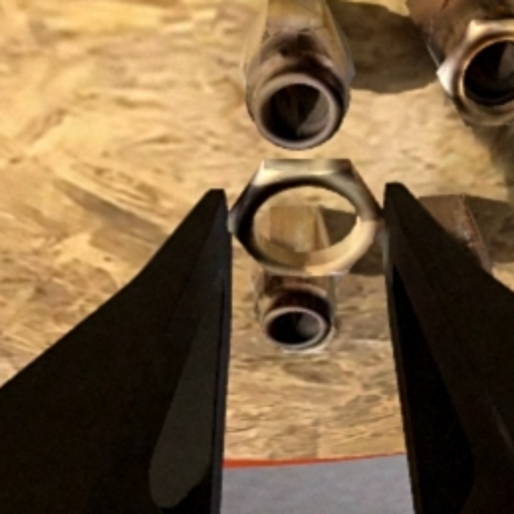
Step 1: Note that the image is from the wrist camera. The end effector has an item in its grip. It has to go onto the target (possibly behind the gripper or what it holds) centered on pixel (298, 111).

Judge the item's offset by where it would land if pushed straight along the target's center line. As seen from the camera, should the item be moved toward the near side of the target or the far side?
near
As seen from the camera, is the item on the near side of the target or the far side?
far
